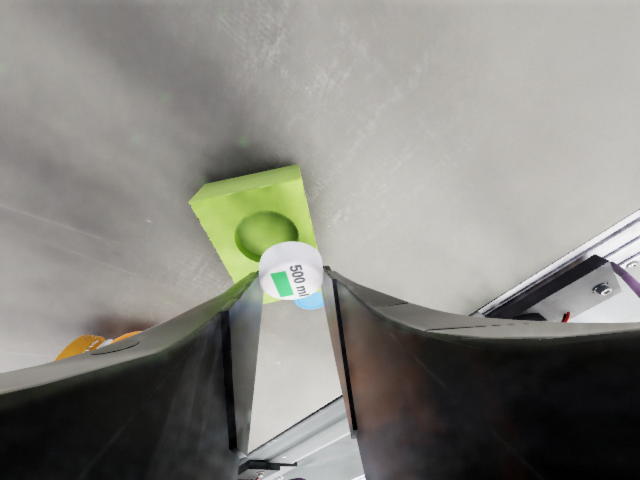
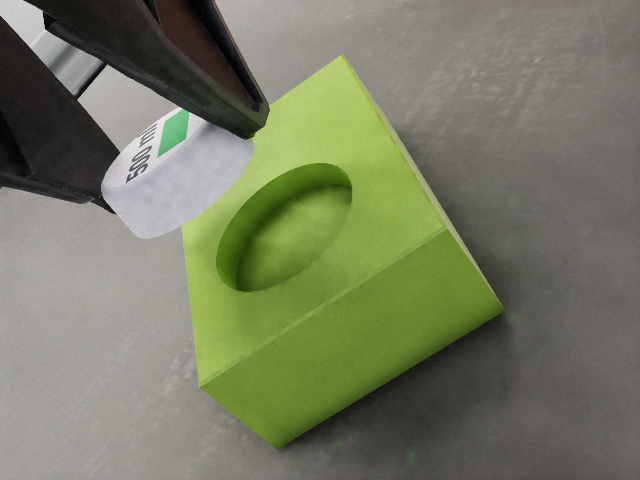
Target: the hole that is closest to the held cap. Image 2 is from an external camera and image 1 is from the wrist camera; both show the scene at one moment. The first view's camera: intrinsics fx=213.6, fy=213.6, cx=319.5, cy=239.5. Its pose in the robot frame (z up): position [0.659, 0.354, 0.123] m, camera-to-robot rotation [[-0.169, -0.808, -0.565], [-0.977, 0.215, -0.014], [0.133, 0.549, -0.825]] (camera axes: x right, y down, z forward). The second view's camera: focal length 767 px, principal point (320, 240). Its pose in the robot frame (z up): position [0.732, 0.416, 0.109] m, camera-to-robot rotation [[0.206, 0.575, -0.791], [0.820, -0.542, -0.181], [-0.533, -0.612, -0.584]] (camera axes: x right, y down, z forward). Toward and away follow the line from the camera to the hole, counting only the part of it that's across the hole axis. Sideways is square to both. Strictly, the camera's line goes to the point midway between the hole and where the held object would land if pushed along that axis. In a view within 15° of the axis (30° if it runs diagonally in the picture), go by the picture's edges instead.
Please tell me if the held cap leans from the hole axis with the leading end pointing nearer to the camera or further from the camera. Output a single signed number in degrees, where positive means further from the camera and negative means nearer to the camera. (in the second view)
-8

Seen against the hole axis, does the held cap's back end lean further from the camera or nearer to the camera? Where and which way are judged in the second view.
further

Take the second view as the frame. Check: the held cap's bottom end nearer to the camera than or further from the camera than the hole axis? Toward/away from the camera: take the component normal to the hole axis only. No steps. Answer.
further

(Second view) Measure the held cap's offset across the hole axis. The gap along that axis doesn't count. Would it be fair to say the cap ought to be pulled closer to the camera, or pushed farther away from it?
pulled
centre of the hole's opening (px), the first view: (267, 239)
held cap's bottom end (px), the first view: (291, 264)
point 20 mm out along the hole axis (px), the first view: (264, 261)
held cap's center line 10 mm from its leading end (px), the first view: (292, 279)
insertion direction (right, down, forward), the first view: [-0.13, -0.55, 0.83]
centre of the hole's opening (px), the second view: (281, 224)
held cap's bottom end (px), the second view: (193, 185)
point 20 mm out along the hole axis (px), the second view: (226, 162)
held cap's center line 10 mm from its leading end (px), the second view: (163, 150)
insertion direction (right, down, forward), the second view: [0.53, 0.61, 0.58]
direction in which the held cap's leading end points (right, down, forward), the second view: [0.54, 0.70, 0.47]
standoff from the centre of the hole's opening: 15.5 mm
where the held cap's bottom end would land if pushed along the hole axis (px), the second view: (235, 229)
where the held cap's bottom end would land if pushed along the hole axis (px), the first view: (290, 247)
